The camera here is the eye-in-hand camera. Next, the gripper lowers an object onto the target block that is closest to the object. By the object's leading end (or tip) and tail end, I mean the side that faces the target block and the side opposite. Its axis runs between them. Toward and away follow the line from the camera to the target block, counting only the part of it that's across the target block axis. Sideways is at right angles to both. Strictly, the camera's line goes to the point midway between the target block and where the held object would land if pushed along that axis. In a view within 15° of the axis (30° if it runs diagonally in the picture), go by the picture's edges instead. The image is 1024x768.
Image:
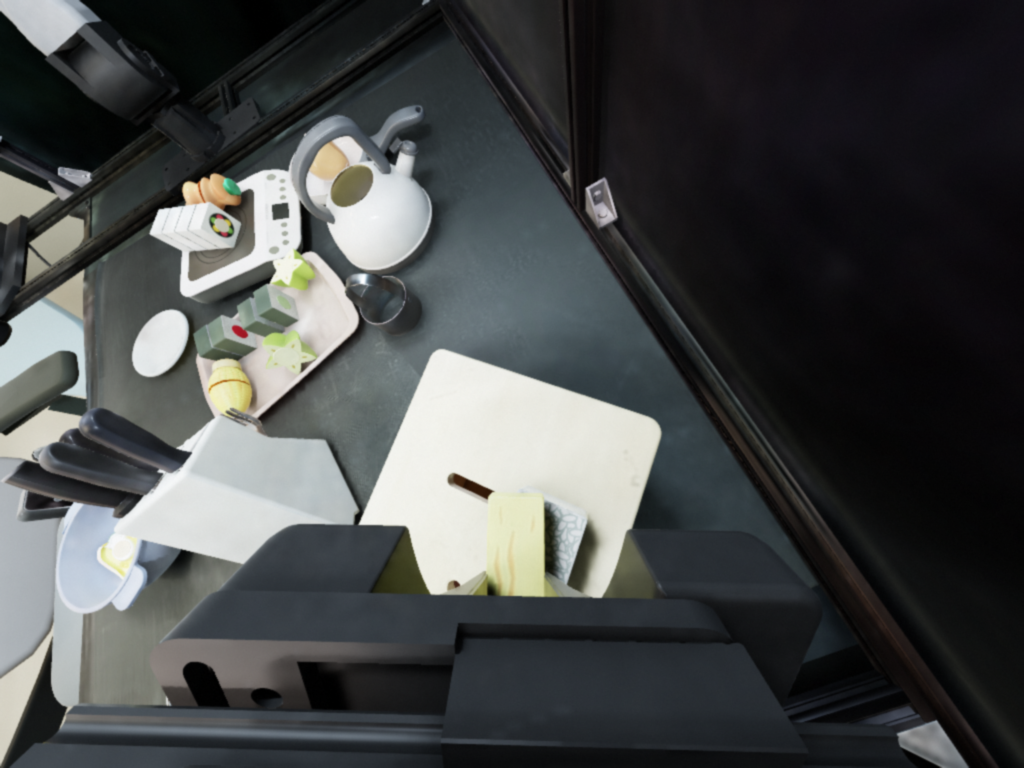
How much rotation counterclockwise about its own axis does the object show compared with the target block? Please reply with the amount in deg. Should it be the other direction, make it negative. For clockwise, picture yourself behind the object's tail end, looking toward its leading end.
+20.5
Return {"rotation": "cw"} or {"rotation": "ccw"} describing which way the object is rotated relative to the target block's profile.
{"rotation": "ccw"}
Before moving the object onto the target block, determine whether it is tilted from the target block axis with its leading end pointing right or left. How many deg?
left, 9.6°
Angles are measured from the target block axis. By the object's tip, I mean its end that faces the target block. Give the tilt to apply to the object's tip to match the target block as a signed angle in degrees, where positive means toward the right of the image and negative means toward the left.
+9.6°
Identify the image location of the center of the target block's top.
(526, 575)
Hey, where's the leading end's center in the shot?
(516, 579)
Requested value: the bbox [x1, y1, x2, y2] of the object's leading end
[486, 491, 544, 678]
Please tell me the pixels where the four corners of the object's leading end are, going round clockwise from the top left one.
(490, 491), (543, 492), (544, 678), (486, 674)
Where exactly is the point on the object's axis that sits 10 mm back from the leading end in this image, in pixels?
(515, 589)
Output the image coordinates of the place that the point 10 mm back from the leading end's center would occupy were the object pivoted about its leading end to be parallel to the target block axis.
(511, 588)
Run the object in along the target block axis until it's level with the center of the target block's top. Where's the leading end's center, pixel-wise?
(519, 574)
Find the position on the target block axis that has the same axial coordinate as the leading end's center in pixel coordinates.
(523, 581)
